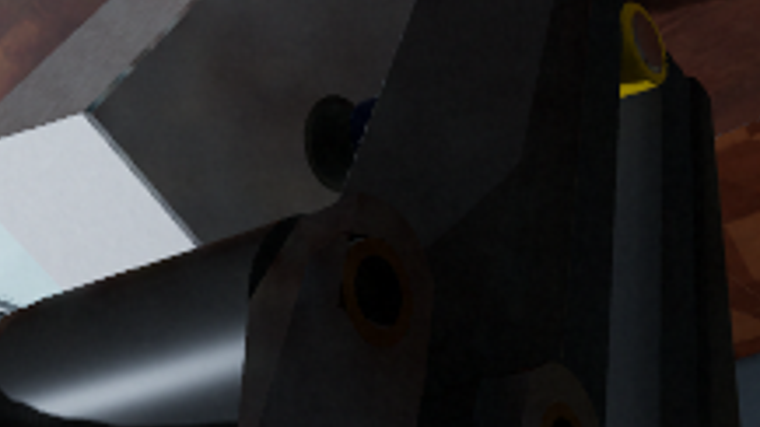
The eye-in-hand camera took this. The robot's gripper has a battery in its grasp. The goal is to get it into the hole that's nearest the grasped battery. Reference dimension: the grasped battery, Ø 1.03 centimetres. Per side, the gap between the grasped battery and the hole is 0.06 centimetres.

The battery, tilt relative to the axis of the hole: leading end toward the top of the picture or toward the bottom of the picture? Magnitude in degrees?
5° down
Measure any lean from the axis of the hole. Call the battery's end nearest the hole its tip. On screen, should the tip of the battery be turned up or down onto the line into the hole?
up
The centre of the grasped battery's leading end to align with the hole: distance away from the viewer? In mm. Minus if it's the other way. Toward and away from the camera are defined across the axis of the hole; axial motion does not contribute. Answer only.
2
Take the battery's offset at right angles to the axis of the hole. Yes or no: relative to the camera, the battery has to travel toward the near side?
No
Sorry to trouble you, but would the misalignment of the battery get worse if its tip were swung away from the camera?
No
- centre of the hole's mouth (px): (339, 143)
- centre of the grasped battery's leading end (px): (364, 139)
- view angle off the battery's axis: 52°
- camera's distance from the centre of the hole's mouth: 15.0 cm
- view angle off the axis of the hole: 47°
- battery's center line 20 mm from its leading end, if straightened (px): (480, 112)
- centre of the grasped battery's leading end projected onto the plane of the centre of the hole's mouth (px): (329, 147)
